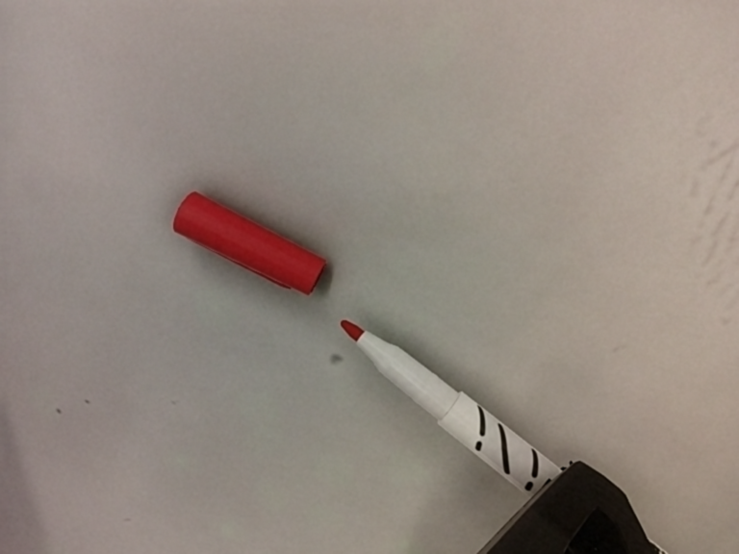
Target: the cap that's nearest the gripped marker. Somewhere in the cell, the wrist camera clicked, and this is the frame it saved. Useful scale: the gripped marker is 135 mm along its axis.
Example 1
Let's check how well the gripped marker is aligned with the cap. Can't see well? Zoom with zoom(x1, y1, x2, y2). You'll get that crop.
zoom(210, 230, 430, 450)
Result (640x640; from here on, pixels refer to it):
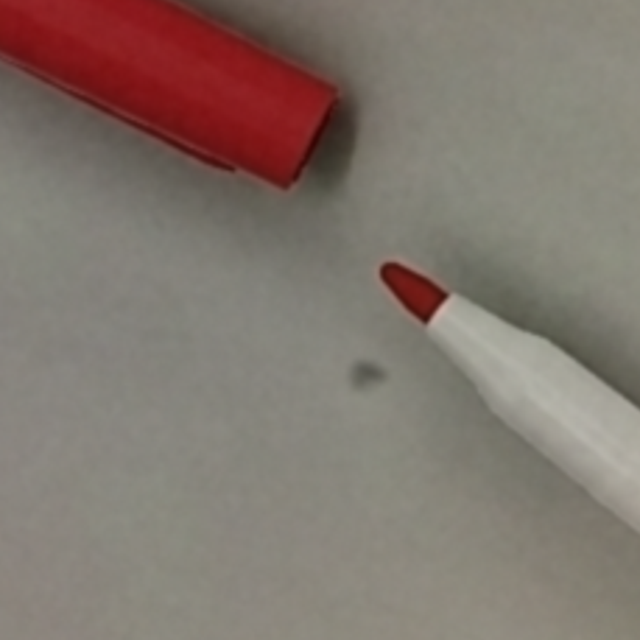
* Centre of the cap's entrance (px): x=314, y=140
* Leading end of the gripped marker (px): x=381, y=265
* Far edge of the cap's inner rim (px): x=316, y=142
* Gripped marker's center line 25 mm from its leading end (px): x=602, y=441
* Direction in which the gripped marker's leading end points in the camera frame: [-0.78, -0.61, 0.14]
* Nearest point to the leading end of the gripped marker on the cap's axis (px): x=417, y=192
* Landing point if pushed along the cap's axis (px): x=275, y=212
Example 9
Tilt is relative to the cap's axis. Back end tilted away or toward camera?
toward
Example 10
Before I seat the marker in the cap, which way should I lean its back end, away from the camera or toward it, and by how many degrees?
Away from the camera, by 9 degrees.
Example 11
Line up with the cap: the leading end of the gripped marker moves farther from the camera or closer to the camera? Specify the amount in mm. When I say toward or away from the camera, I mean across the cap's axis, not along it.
Unclear from this view: somewhere between 0 mm and 18 mm farther. I'd look again from closer, or from another side.
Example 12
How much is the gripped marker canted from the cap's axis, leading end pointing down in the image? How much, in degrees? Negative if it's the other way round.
-12
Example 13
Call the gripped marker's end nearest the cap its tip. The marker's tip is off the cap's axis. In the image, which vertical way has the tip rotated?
Up
